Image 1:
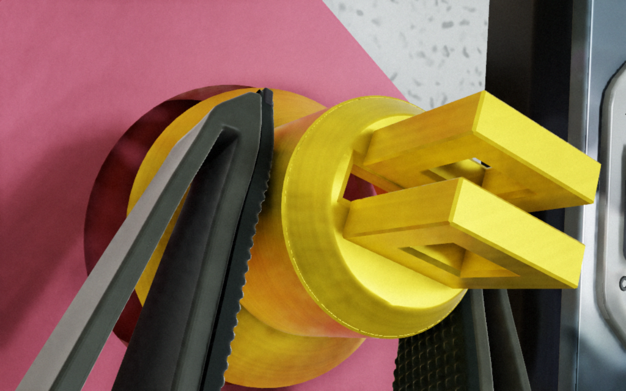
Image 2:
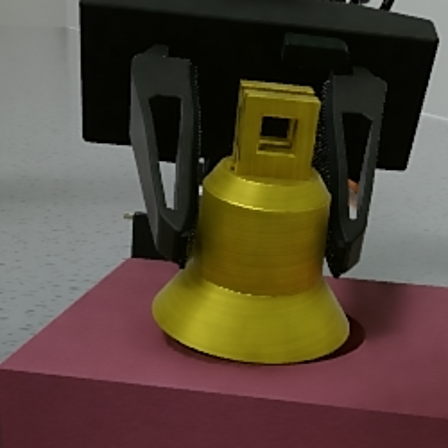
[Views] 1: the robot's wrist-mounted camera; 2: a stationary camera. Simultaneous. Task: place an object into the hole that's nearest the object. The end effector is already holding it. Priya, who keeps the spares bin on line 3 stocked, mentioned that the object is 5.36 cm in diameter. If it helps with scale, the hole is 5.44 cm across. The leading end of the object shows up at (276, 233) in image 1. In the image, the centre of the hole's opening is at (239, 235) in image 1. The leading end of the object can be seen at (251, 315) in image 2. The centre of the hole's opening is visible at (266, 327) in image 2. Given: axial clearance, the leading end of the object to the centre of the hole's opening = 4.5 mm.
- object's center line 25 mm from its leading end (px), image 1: (348, 221)
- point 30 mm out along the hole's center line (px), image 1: (322, 249)
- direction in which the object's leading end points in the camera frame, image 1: [-0.48, 0.12, 0.87]
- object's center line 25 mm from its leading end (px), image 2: (262, 228)
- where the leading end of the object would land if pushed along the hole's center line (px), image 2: (250, 331)
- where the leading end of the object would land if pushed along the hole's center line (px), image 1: (265, 232)
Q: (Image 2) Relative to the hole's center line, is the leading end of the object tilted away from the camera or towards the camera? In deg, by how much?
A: 7 deg away
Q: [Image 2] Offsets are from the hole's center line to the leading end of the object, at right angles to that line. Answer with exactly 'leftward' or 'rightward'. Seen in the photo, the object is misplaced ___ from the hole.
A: leftward
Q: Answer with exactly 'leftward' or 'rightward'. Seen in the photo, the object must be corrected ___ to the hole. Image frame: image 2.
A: rightward
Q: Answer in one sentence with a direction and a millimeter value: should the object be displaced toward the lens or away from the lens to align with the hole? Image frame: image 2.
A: It should be displaced 3 mm away from the lens.
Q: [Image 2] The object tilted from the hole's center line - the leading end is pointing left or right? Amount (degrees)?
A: 5 deg left
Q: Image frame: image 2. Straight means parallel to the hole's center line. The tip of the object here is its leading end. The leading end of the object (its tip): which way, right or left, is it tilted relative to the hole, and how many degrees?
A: Left, 5°
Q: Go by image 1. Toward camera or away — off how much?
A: 5 mm away from the camera.
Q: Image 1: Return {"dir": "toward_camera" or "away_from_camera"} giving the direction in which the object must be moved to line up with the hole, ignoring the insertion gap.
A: {"dir": "toward_camera"}
